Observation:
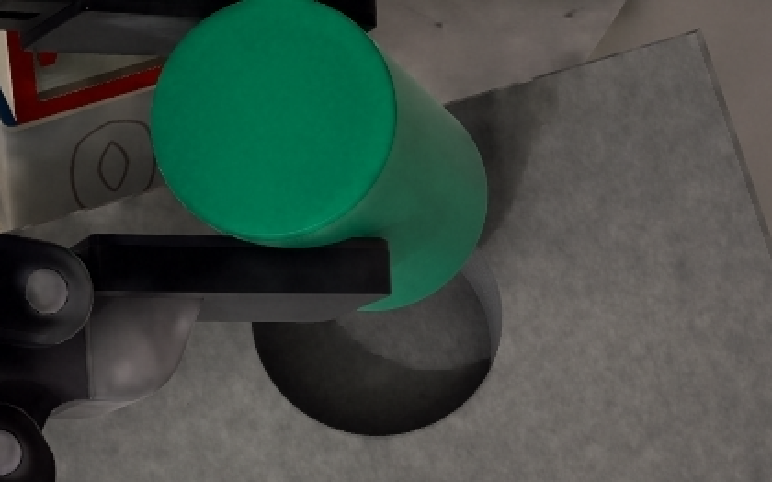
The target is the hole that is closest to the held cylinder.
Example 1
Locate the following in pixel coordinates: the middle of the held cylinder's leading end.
[375, 199]
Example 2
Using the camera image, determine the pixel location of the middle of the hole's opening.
[377, 315]
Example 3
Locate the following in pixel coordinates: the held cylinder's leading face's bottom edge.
[377, 314]
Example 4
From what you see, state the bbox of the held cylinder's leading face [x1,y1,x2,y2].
[263, 88, 488, 311]
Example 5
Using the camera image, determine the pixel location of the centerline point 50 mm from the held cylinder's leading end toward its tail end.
[283, 134]
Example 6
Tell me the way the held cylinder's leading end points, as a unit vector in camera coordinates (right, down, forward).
[0.20, 0.11, 0.97]
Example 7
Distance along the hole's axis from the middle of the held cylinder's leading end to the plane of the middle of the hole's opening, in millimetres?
Hard to tell when looking along the axis: about 0 to 23 mm. A look from the side would help.
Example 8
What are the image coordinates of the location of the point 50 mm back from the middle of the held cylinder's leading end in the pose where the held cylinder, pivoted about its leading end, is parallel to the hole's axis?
[399, 96]
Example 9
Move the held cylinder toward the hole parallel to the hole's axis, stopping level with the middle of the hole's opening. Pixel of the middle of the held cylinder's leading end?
[372, 213]
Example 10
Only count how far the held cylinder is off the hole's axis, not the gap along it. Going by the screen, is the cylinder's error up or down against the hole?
The error is up on the screen.
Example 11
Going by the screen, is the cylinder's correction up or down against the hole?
The correction is down on the screen.
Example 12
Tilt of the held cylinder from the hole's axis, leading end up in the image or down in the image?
Up
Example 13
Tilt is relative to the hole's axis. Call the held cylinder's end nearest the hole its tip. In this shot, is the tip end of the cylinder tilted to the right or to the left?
It's tilted to the right.
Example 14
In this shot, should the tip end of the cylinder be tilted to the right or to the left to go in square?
It should be tilted to the left.
